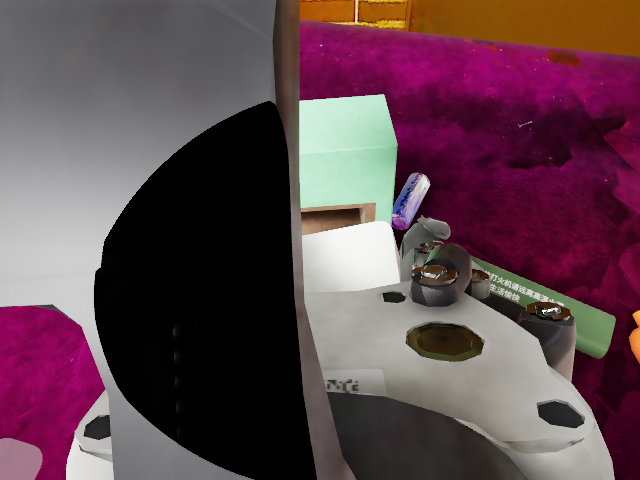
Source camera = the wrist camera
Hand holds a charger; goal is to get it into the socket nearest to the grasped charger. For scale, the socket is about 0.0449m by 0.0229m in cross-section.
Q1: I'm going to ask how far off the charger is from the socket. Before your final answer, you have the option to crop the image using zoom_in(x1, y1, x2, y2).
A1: zoom_in(170, 80, 450, 360)
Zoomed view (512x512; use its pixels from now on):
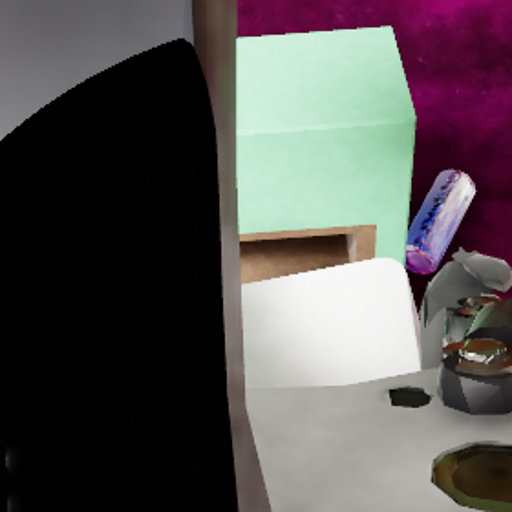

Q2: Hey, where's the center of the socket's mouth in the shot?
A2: [270, 271]

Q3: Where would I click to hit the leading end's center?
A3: [315, 298]

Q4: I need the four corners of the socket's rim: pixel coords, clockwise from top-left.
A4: [178, 245], [356, 232], [355, 294], [191, 306]

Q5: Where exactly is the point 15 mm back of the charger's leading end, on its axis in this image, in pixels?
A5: [319, 354]

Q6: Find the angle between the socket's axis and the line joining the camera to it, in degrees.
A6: 45

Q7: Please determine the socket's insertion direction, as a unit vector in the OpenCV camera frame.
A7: [-0.04, -0.73, 0.68]

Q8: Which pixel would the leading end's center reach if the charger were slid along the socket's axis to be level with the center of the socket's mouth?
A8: [308, 228]

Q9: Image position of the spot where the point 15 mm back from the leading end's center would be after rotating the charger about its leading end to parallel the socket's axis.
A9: [320, 348]

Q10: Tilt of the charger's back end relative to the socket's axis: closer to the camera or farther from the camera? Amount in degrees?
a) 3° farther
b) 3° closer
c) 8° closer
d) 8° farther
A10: d

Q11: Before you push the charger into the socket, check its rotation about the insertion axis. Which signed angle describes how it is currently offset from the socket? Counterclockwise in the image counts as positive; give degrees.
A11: +13°

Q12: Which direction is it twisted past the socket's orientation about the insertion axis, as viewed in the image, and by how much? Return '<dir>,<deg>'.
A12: counterclockwise,13

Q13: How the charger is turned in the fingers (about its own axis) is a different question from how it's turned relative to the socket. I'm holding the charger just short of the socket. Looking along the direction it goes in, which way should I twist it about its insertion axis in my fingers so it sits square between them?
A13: Clockwise

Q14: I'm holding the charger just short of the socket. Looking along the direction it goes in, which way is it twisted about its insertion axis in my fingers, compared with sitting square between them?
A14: Counterclockwise

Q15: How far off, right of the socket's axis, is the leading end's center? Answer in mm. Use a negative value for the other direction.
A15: 10.6

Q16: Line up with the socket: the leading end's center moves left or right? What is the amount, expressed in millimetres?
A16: 10.6 mm left

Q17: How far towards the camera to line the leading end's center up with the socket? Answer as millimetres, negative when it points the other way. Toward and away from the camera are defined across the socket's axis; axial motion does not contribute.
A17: -14.1
